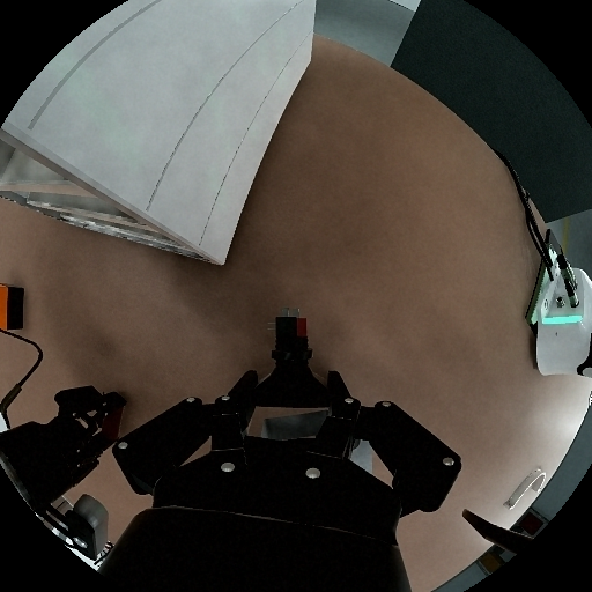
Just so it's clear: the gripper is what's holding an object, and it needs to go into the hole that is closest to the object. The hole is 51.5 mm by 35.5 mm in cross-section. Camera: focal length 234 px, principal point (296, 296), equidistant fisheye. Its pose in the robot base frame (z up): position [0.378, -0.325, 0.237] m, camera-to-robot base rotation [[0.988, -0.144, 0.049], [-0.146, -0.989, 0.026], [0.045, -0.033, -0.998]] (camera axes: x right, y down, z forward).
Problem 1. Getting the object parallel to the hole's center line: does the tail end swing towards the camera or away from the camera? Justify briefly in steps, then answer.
If it were straight, the object would be seen about 67° from end-on
It's seen about 71° from end-on
Its tail end leans 71 - 67 = 4° away from the camera, so its leading end points towards the camera
Answer: Towards

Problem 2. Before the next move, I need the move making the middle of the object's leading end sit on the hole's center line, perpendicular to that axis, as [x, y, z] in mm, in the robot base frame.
[0.0, 0.0, 0.0]

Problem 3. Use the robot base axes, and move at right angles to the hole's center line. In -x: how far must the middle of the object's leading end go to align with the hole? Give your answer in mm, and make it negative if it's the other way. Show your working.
Move right ≈ 0.0 mm, along [1.00, 0.00, -0.03]
Move away from the camera ≈ 0.0 mm, along [-0.03, 0.00, -1.00]
x: 0.0 × 1.0 + 0.0 × -0.03 = 0.0 mm
Answer: 0.0

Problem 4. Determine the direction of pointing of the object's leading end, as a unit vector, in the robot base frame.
[-0.14, -0.99, 0.07]

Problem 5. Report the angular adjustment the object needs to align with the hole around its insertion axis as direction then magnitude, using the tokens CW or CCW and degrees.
CCW 5

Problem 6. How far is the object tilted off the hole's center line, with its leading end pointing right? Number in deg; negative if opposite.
-8

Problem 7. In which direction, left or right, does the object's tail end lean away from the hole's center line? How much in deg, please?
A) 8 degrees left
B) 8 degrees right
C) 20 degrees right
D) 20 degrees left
B

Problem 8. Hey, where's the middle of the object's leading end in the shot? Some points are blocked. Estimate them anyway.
(292, 399)

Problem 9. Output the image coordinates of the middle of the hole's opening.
(296, 425)

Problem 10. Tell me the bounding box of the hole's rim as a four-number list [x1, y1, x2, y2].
[259, 409, 336, 442]

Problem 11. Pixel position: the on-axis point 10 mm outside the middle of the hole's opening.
(294, 413)

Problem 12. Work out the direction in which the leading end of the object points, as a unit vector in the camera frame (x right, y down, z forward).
[0.01, 0.99, -0.11]

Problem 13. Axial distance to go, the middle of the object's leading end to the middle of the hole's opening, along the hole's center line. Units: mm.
21.9 mm

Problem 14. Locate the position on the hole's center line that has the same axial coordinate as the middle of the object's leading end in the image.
(292, 399)
